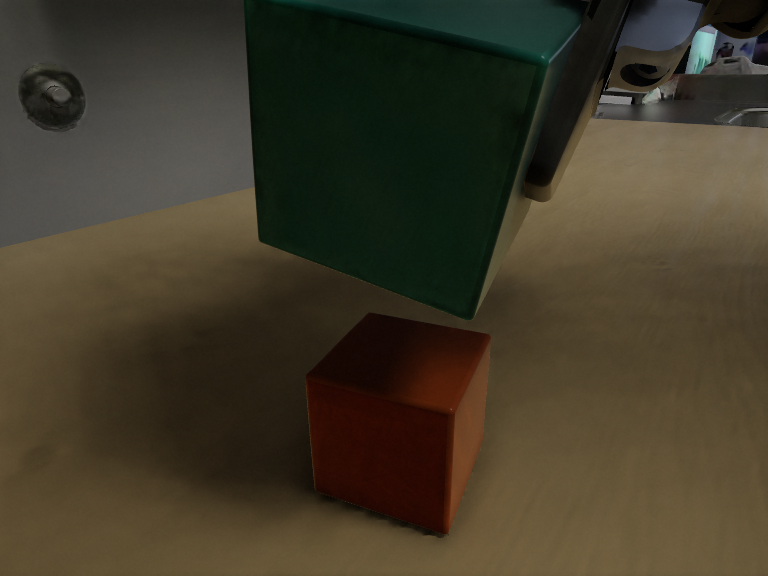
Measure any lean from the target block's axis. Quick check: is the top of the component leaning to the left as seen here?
No.
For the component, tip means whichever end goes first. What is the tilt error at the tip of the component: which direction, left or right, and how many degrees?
Left, 7°
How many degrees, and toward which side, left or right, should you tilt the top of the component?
7 degrees, left
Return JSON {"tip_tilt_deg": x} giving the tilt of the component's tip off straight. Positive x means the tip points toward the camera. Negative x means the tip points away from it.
{"tip_tilt_deg": -15}
